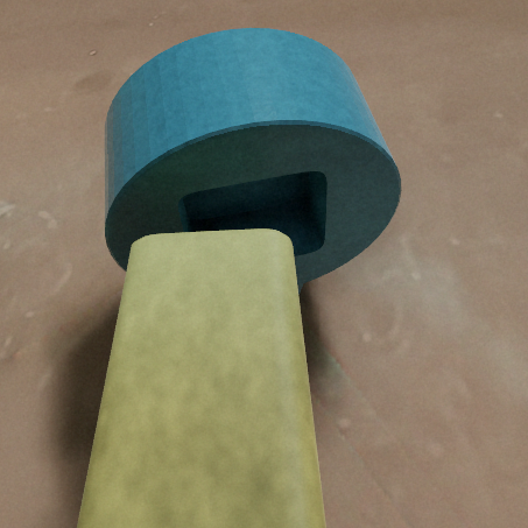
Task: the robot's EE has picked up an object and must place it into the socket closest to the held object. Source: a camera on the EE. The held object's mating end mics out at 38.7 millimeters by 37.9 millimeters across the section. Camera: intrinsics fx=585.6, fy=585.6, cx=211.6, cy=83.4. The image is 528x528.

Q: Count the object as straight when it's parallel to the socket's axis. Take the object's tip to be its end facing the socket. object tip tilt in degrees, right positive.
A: 9.3

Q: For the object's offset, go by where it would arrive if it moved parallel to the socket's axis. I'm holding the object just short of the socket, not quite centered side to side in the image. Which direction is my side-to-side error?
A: Leftward.

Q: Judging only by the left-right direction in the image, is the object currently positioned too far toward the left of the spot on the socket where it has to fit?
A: Yes

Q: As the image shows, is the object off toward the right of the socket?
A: No

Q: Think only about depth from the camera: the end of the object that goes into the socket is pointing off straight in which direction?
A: Away from the camera

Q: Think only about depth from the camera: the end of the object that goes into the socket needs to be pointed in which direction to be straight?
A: Toward the camera

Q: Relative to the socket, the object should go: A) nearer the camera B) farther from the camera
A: B

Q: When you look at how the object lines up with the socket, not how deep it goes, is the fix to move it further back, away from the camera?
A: Yes

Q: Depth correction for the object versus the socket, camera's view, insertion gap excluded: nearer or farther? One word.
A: farther
